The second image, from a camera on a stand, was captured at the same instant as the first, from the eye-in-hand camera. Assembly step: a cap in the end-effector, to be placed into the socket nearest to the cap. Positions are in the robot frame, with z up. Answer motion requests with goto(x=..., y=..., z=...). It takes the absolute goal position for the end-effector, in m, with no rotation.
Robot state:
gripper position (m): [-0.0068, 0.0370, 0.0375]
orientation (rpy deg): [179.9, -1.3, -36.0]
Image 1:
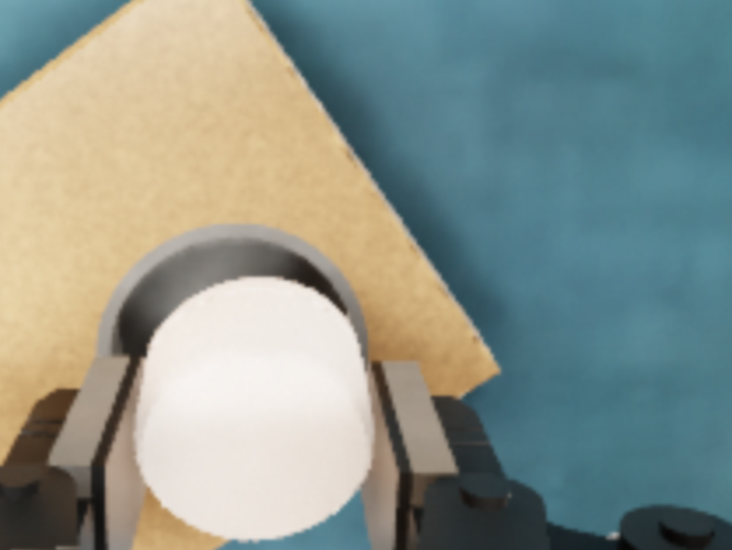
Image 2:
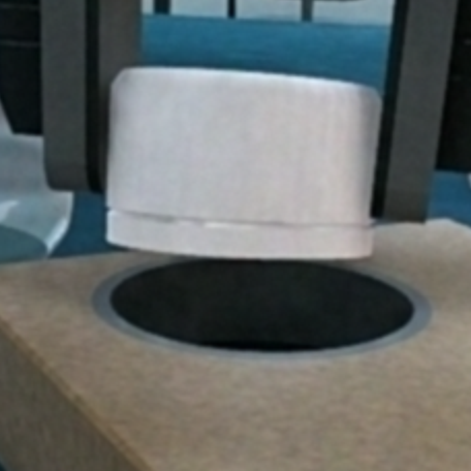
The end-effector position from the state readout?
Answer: [-0.0068, 0.0370, 0.0375]

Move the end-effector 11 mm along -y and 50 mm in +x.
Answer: goto(x=0.0432, y=0.0260, z=0.0375)
